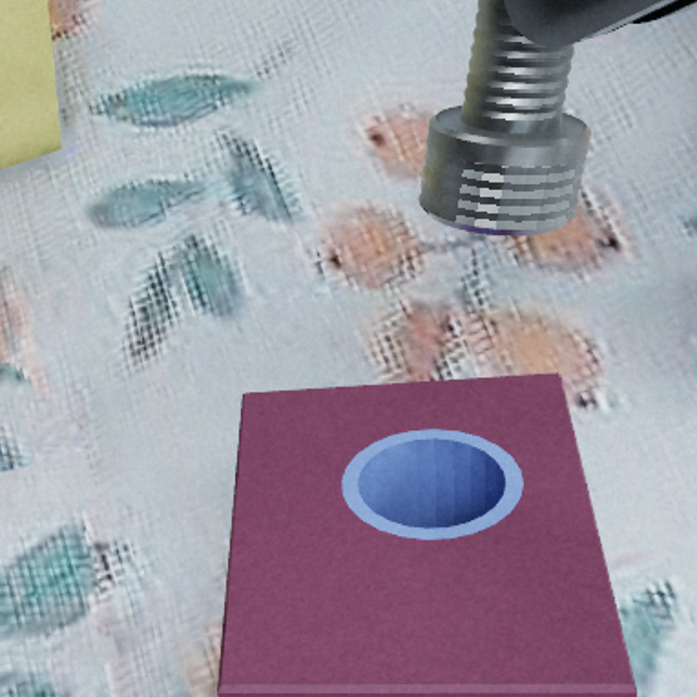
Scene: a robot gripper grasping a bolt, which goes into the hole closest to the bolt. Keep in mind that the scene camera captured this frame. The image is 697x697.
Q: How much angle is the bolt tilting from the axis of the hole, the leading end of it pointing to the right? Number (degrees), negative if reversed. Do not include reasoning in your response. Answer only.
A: -9

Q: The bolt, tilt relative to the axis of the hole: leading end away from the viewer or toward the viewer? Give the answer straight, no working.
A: toward

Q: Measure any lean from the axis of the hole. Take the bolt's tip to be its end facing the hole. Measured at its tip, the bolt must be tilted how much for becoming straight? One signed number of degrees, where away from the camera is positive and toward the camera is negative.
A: +11°
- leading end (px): (494, 214)
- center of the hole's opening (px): (430, 481)
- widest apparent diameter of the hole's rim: 148 px
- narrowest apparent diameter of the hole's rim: 90 px
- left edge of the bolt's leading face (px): (416, 208)
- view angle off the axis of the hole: 51°
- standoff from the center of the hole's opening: 36 mm
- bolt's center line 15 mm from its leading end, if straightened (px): (495, 81)
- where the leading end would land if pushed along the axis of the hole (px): (492, 474)
